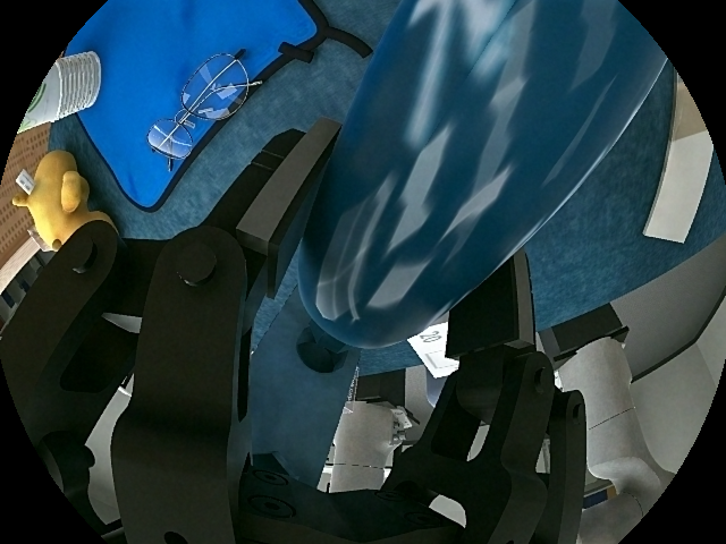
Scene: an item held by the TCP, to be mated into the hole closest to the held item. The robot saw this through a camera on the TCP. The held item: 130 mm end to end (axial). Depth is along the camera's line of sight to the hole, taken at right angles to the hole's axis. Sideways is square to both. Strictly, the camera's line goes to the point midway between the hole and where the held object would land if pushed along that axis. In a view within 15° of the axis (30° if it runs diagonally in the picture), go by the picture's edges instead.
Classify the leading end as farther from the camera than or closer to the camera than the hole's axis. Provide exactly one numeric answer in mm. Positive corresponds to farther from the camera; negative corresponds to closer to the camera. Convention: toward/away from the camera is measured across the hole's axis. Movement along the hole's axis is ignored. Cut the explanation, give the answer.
3.5

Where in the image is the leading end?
[336, 327]

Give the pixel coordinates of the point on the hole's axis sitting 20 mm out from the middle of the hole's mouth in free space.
[340, 323]

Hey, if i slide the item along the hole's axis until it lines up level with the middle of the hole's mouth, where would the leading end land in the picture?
[325, 341]

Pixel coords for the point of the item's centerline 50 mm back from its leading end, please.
[396, 241]

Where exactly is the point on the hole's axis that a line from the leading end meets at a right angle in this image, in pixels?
[332, 334]

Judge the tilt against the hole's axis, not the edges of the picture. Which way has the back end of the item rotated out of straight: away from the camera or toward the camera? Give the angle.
Toward the camera, 8°

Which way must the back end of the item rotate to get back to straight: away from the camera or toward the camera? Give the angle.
Away from the camera, 8°

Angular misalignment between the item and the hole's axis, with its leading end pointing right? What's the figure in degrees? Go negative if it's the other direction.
0

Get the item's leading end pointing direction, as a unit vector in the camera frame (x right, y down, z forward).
[-0.37, 0.58, 0.72]

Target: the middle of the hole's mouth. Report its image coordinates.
[322, 347]
